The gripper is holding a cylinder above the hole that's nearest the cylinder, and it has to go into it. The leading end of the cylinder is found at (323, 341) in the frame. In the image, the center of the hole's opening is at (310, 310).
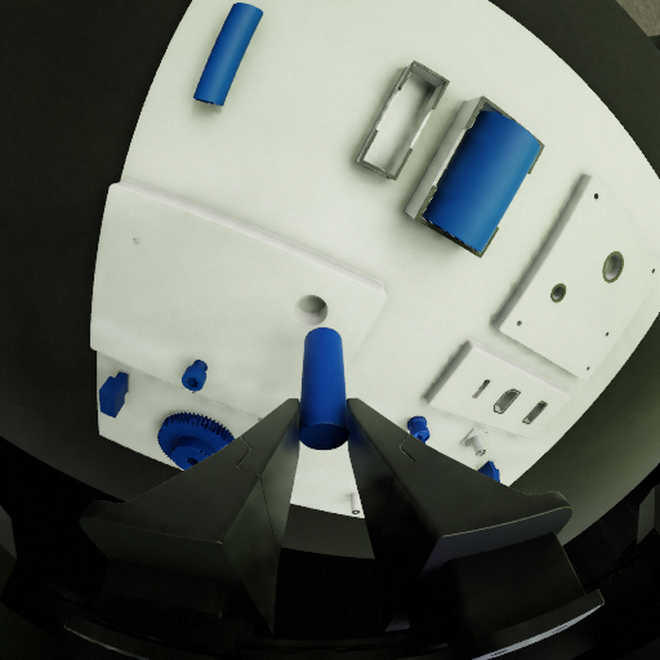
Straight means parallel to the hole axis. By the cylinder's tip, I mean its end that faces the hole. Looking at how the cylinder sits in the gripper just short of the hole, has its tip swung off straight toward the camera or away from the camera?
Its tip has swung 6° toward the camera.

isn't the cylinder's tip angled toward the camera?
yes

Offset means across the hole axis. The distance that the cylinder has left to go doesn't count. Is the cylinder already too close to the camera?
No

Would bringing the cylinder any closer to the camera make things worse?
No
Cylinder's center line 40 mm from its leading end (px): (323, 415)
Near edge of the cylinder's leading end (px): (324, 326)
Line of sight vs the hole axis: 27 degrees
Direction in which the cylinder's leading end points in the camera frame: [-0.02, -0.59, 0.81]
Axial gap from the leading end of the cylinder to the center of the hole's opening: 26.3 mm
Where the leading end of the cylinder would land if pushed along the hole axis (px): (323, 313)
